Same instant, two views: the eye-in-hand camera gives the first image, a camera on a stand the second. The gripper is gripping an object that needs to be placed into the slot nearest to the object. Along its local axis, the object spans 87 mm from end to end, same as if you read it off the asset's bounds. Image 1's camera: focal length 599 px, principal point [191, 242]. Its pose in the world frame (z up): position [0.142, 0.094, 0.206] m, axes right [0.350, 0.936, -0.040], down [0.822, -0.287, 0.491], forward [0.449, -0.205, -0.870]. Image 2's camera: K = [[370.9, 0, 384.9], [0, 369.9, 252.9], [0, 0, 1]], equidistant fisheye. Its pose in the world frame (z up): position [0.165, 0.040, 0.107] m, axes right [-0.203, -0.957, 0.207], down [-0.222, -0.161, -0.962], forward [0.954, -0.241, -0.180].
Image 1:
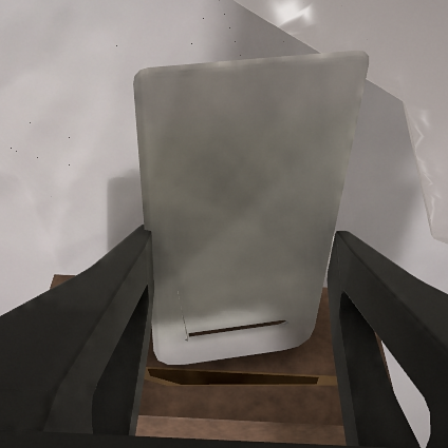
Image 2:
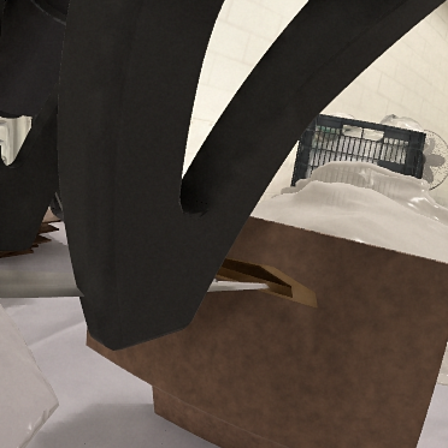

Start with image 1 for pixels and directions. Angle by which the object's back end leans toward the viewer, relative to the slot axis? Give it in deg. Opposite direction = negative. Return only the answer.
1

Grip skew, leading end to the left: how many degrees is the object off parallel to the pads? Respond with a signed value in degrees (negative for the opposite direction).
0

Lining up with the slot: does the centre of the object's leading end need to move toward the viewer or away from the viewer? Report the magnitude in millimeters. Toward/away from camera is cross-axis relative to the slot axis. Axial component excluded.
5 mm toward

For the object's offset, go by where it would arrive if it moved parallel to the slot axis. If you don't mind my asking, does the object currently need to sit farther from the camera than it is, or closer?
closer

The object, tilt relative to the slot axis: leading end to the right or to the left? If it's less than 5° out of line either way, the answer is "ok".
ok

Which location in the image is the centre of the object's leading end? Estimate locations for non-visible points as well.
[234, 358]

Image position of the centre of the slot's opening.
[233, 380]

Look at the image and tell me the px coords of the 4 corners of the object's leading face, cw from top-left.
[169, 366], [295, 348], [296, 350], [170, 368]

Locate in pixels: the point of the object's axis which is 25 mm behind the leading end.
[238, 296]

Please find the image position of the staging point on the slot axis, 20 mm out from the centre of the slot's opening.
[238, 332]

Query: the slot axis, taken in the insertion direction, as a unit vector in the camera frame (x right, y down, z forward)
[-0.02, 0.75, 0.66]

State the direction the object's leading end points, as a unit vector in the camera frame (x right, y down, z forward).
[0.00, 0.74, 0.67]

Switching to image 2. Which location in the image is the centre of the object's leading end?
[195, 280]

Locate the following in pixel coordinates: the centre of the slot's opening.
[207, 260]

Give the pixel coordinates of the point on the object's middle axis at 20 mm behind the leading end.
[136, 280]

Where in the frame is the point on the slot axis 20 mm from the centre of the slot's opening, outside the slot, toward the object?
[150, 256]

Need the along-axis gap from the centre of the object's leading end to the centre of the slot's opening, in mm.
3

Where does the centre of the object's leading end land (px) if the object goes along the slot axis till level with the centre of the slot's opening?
[202, 280]

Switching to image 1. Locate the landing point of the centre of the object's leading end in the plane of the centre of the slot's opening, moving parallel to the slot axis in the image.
[233, 365]
